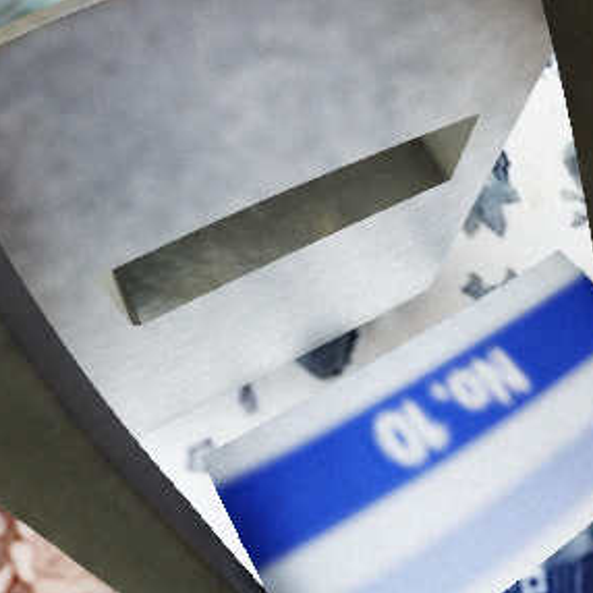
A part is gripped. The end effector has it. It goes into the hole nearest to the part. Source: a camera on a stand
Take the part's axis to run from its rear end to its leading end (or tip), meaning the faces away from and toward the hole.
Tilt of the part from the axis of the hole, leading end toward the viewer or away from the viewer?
away
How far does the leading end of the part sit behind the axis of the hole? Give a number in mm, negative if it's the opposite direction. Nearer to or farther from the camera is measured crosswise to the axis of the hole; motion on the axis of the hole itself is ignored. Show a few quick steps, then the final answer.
Leading end at x=395, y=366, hole at x=302, y=218
Gap along the axis ≈ 23.9 mm
Pushed straight in, it lands at x=301, y=209
Its miss has a component of 8.7 px toward the viewer
Scale that way ≈ 3.23 px/mm
Offset = 8.7 / 3.23 = 2.7 mm
Answer: -2.7
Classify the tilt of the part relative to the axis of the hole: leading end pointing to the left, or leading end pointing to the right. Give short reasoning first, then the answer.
Leading end at x=395, y=366
20 mm back along its center line: x=496, y=504
If it were straight, that would be at x=485, y=508
The difference has a component of 10.4 px to the right
At about 8.87 px/mm, that's 10.4 / 8.87 = 1.2 mm
Its rear end leans asin(1.2 / 20) = 3° that way, so its leading end points to the left
Answer: left
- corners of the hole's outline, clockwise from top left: x=93, y=278, x=481, y=110, x=451, y=179, x=135, y=328
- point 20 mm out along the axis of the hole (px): x=377, y=344
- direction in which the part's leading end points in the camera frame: [-0.56, -0.70, 0.45]
